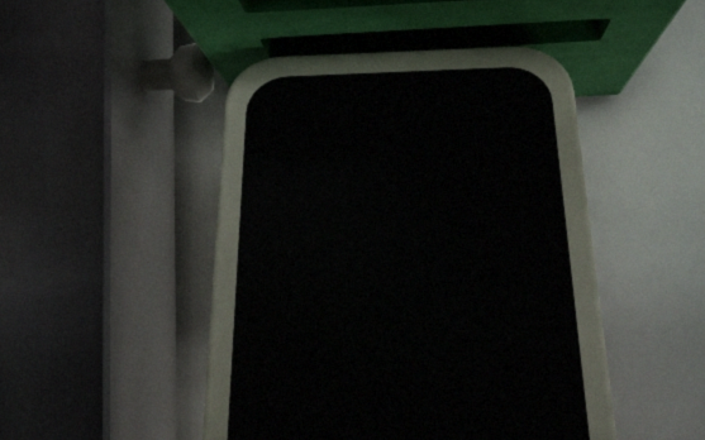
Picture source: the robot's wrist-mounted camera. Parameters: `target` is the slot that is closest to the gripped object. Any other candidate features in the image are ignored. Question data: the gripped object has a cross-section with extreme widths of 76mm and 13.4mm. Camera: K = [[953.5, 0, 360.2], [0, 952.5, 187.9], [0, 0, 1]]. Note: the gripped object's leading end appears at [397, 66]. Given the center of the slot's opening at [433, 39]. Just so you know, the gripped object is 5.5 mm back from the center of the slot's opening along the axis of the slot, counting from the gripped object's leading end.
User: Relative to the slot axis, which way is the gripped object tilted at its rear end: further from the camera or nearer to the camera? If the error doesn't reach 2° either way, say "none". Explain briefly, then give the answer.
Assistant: If it were straight, the gripped object would be seen about 72° from end-on
It's seen about 56° from end-on
Its rear end leans 72 - 56 = 16° nearer to the camera, so its leading end points further from the camera
So: nearer
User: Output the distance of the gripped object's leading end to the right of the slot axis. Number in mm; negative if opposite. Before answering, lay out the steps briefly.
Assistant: Leading end at [397, 66], slot at [433, 39]
Gap along the axis ≈ 5.5 mm
Pushed straight in, it lands at [396, 43]
Its miss has a component of 37.1 px to the left
Scale that way ≈ 4.38 px/mm
Offset = 37.1 / 4.38 = 8.5 mm
So: -8.5
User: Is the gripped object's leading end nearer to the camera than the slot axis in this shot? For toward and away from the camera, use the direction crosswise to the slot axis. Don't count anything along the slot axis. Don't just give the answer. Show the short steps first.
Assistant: Leading end at [397, 66], slot at [433, 39]
Gap along the axis ≈ 5.5 mm
Pushed straight in, it lands at [396, 43]
Its miss has a component of 1.9 px further from the camera
Scale that way ≈ 1.43 px/mm
Offset = 1.9 / 1.43 = 1.3 mm
So: no
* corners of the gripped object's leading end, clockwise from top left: [255, 56], [540, 43], [534, 76], [264, 87]
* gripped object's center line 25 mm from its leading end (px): [399, 162]
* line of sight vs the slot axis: 71°
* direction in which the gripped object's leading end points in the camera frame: [0.00, -0.90, 0.45]
